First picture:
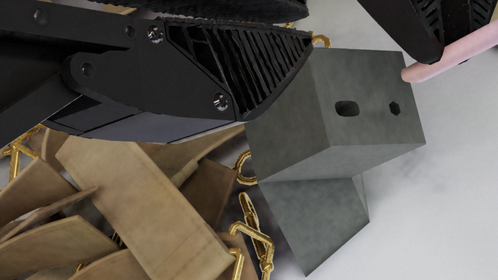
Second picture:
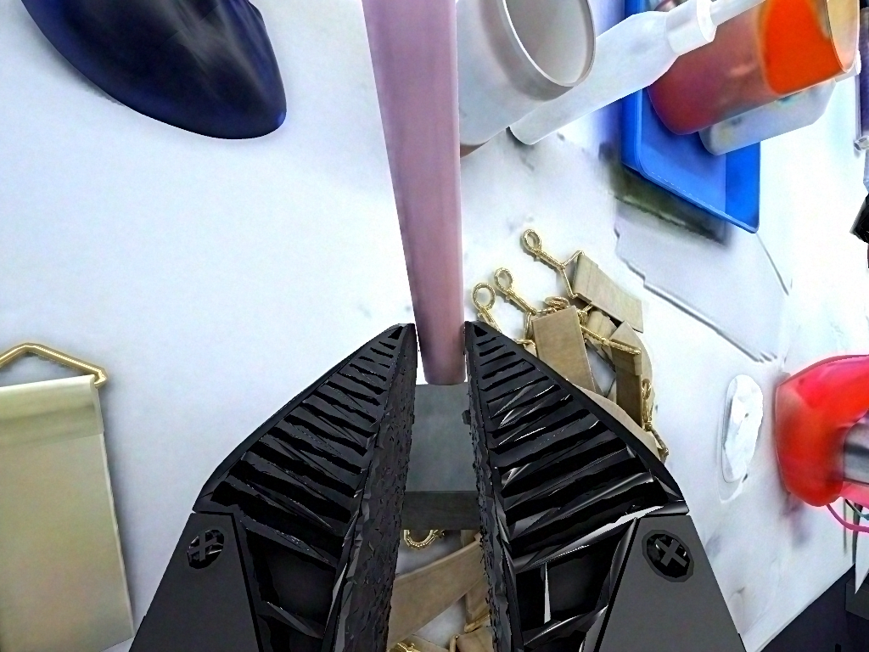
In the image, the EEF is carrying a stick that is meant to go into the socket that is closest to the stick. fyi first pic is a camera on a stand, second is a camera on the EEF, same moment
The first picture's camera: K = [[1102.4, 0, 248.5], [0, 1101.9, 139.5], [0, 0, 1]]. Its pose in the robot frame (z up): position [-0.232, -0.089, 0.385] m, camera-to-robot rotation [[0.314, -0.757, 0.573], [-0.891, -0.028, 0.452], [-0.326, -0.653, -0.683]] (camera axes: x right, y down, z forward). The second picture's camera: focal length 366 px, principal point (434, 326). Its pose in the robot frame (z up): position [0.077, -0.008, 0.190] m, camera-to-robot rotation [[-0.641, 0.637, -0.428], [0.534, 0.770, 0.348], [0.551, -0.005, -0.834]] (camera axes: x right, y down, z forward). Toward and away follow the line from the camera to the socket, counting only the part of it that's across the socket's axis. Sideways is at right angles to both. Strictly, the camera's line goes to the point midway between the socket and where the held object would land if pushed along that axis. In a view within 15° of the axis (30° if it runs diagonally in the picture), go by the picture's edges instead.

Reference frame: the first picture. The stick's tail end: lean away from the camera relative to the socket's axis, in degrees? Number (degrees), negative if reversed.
-5.4
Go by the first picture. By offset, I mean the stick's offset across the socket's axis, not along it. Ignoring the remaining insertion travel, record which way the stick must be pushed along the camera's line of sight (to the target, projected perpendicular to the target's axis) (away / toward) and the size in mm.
Toward, 8.3 mm
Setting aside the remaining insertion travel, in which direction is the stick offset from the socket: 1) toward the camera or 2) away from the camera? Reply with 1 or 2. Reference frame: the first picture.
2
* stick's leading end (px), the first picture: (410, 76)
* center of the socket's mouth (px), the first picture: (347, 108)
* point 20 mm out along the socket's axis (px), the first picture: (382, 90)
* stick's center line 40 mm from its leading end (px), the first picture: (485, 37)
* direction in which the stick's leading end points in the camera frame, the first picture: [-0.52, 0.29, 0.80]
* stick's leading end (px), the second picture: (445, 380)
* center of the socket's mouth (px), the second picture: (479, 416)
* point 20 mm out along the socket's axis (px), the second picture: (474, 385)
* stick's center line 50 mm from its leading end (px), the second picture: (431, 232)
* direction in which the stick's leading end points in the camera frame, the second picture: [0.08, 0.69, 0.72]
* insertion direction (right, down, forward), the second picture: [0.17, 0.66, 0.73]
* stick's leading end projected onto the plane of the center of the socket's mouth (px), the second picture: (457, 424)
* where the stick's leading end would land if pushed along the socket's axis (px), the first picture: (360, 102)
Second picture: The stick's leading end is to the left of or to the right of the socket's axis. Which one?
left
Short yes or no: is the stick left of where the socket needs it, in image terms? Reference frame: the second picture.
Yes
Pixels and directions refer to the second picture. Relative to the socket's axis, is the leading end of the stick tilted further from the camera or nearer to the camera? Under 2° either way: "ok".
ok
